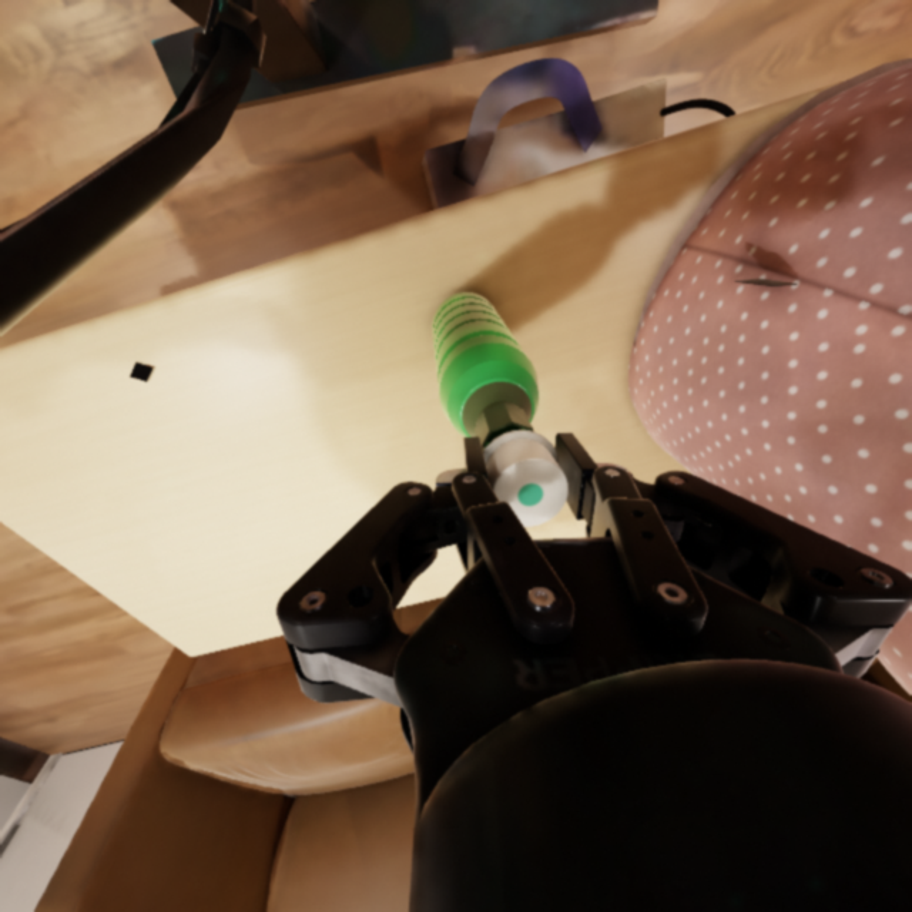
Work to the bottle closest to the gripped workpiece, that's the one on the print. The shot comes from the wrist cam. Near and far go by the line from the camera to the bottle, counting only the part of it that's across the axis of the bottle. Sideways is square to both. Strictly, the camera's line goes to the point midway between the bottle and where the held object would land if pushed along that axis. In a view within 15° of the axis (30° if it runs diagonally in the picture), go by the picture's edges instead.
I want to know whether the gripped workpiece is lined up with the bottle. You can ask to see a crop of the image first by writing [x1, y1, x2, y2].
[440, 360, 610, 530]
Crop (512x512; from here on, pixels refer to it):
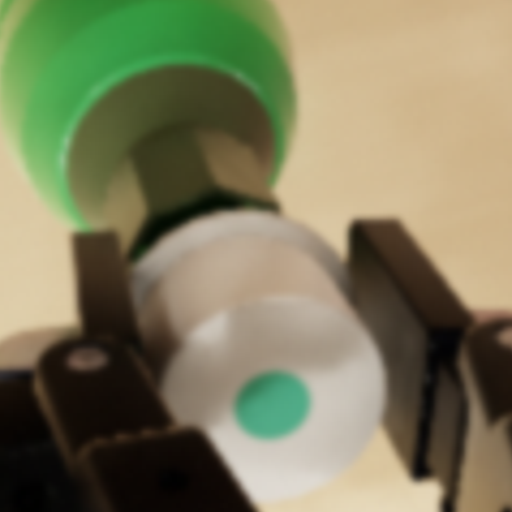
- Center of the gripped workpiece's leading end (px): (233, 324)
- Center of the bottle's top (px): (208, 266)
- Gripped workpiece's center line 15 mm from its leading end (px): (257, 374)
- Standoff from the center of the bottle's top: 19.2 mm
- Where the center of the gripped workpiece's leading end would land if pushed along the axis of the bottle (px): (206, 253)
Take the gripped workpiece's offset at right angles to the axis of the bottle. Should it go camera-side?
No.
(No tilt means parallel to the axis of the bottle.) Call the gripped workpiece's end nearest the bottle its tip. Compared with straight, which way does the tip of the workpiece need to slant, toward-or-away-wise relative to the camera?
Toward the camera
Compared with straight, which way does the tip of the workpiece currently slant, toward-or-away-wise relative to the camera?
Away from the camera
